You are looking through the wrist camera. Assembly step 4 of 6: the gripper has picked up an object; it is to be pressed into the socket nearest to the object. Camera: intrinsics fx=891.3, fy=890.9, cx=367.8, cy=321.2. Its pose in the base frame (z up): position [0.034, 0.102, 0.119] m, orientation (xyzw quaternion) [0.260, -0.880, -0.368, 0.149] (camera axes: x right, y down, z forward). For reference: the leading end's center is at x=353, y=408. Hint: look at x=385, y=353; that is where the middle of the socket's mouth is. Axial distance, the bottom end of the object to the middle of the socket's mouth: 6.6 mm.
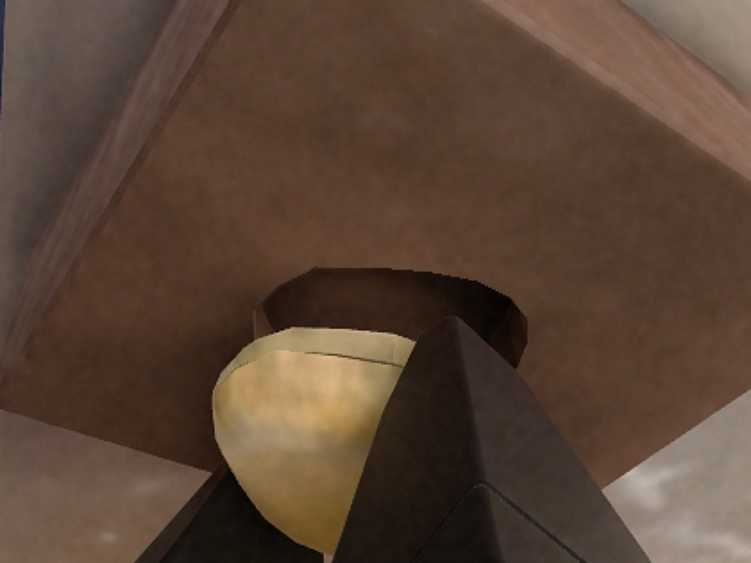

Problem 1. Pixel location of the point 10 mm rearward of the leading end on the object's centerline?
x=347, y=485
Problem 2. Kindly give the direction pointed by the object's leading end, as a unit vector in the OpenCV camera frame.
[0.04, -0.64, 0.76]
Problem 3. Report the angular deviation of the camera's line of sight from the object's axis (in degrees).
46
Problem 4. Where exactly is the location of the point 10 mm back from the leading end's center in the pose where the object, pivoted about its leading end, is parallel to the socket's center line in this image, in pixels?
x=359, y=493
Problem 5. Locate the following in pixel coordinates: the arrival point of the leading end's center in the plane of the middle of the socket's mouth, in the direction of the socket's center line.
x=349, y=359
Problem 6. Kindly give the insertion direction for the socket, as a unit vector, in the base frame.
[0.00, 0.00, -1.00]
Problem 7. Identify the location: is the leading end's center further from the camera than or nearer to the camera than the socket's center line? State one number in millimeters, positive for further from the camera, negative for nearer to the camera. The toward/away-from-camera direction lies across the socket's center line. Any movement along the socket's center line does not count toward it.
0
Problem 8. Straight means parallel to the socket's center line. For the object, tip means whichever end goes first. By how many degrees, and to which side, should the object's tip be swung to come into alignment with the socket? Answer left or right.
6 degrees, left
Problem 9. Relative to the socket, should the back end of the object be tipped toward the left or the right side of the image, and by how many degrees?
Toward the right side, 6 degrees
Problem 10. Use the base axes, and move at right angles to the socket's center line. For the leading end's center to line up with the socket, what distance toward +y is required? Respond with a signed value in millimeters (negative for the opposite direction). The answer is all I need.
-3
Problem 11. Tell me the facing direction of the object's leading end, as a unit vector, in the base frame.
[-0.15, 0.03, -0.99]
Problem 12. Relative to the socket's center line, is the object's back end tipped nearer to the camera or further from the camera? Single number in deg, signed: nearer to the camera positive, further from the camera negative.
7
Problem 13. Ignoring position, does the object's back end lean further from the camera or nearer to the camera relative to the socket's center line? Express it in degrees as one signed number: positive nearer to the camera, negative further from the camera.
7
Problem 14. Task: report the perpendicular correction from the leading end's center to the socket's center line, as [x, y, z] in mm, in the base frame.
[-2.8, -2.6, 0.0]
